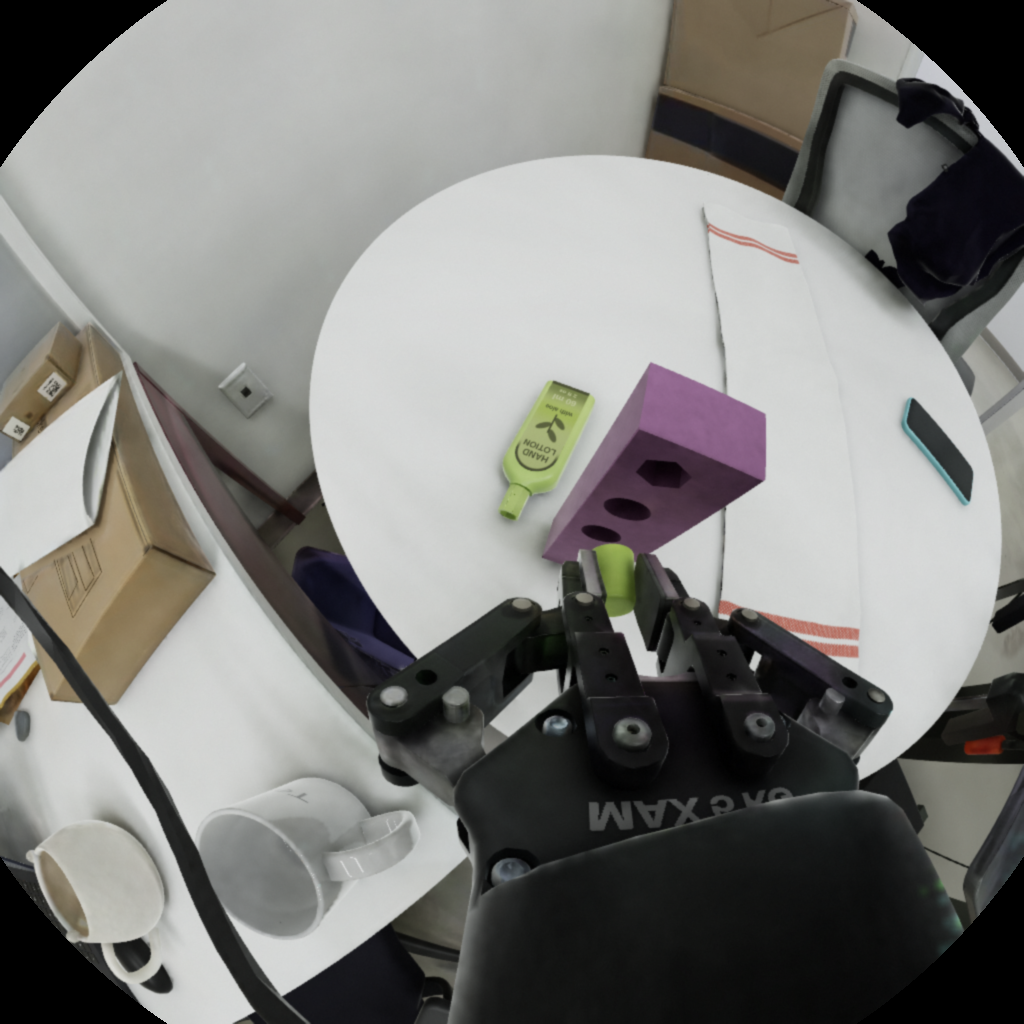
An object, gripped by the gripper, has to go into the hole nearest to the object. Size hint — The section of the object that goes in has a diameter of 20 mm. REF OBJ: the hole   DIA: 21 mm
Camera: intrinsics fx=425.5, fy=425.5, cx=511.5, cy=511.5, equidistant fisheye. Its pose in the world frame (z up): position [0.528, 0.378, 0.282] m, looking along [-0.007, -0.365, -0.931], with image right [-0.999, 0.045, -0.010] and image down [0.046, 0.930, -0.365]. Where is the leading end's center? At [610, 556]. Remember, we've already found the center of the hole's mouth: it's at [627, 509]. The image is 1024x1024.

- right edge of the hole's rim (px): [650, 515]
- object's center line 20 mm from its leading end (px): [613, 598]
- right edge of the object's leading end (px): [633, 556]
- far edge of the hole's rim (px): [624, 519]
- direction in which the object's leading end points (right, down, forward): [0.07, -0.78, 0.62]
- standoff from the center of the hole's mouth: 20.7 mm
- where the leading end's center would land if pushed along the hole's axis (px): [620, 512]
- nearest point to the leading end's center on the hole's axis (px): [616, 554]
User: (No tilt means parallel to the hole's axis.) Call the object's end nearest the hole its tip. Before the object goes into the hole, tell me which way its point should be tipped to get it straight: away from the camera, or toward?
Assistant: Toward
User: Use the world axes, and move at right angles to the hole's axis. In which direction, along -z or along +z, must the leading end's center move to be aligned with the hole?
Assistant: +z
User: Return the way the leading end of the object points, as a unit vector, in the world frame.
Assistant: [-0.11, -0.95, -0.29]
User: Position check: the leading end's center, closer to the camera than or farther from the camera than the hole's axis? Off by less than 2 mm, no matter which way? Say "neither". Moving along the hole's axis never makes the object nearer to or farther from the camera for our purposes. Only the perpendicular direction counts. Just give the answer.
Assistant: farther
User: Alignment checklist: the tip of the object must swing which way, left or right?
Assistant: right
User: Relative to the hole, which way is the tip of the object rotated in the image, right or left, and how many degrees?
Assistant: Left, 15 degrees
